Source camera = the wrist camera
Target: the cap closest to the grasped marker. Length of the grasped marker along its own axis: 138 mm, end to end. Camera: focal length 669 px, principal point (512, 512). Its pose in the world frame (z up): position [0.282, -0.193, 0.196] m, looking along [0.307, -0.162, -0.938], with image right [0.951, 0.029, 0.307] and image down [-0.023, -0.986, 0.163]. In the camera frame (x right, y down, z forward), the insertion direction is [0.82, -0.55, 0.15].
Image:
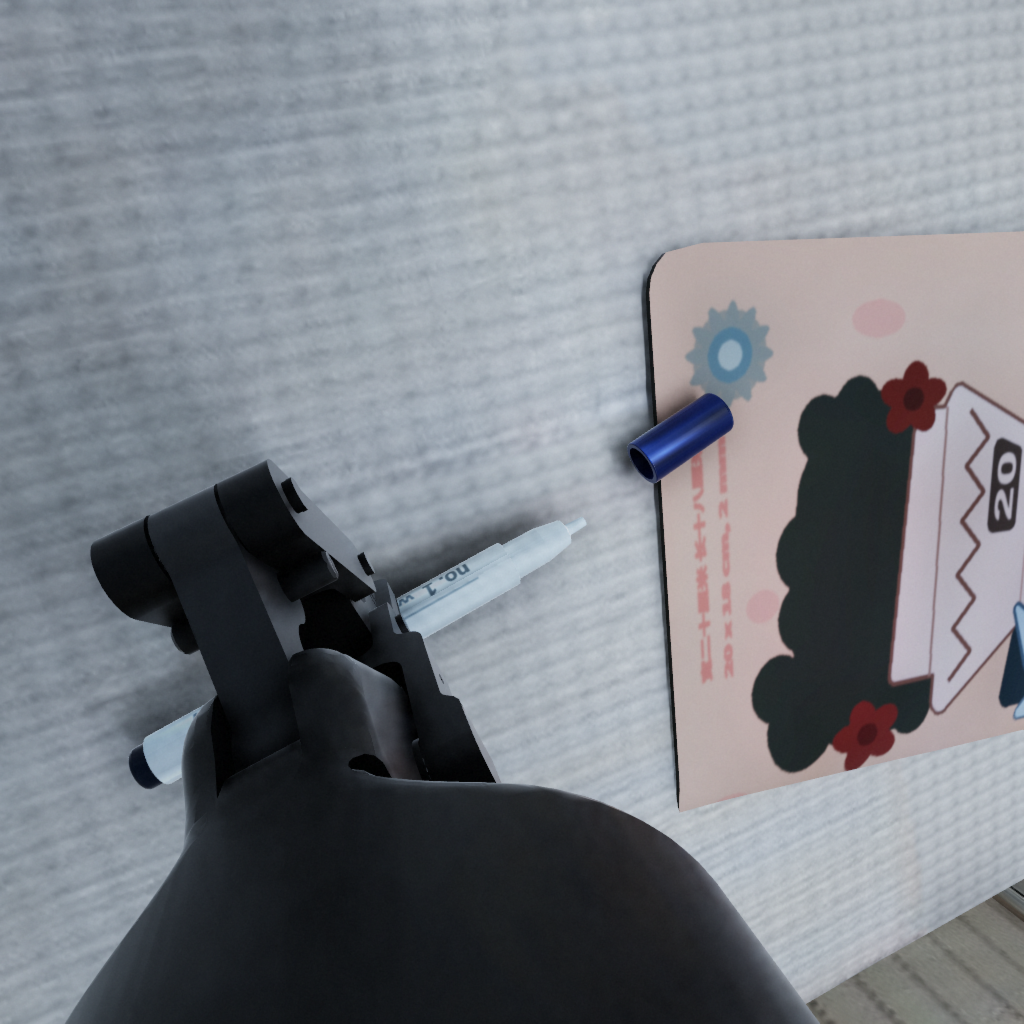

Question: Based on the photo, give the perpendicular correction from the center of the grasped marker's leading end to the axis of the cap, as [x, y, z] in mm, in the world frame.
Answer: [-1.7, 2.8, -4.0]
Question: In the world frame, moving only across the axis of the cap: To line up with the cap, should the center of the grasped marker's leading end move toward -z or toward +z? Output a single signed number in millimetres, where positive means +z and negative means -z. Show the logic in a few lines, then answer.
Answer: Move toward the bottom of the picture ≈ -4.5 mm, along [0.50, -0.79, 0.36]
Move further from the camera ≈ 2.5 mm, along [0.22, -0.29, -0.93]
z: -4.5 × 0.36 + 2.5 × -0.93 = -3.9 mm
Answer: -3.9
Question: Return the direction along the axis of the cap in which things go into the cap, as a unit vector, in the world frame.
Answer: [0.84, 0.54, 0.03]
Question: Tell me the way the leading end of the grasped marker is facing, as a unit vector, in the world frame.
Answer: [0.89, 0.45, -0.01]
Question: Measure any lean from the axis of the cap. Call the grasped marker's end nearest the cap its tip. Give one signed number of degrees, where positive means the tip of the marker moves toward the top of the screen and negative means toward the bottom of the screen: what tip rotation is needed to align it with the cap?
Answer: 5
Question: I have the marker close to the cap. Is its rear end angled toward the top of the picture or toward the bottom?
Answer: Top
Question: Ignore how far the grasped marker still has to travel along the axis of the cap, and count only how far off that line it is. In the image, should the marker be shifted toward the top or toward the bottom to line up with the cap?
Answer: Toward the top
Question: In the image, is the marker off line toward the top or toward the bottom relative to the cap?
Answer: Toward the bottom
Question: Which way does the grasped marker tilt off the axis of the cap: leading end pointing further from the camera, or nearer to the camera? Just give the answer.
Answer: further
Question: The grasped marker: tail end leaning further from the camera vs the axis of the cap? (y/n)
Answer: no
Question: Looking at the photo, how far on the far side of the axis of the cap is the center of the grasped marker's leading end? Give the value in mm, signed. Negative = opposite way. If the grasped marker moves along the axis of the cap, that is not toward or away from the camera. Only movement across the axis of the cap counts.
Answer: -2.5
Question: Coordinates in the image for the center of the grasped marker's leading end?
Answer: (583, 520)
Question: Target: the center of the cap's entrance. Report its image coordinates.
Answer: (641, 463)
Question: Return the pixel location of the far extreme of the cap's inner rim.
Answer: (636, 467)
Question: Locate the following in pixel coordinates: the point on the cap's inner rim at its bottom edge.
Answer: (652, 479)
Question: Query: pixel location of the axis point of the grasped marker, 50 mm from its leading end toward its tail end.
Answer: (438, 603)
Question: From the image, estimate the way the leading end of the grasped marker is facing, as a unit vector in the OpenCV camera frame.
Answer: [0.86, -0.47, 0.21]
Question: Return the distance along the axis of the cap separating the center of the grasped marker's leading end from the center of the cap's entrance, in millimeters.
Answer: 26.1 mm
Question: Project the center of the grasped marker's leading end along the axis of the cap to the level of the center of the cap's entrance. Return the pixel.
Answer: (652, 474)
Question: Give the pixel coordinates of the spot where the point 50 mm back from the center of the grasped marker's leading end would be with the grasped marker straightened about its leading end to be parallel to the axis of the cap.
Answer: (445, 615)
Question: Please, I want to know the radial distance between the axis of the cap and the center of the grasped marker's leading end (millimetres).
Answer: 5.2 mm
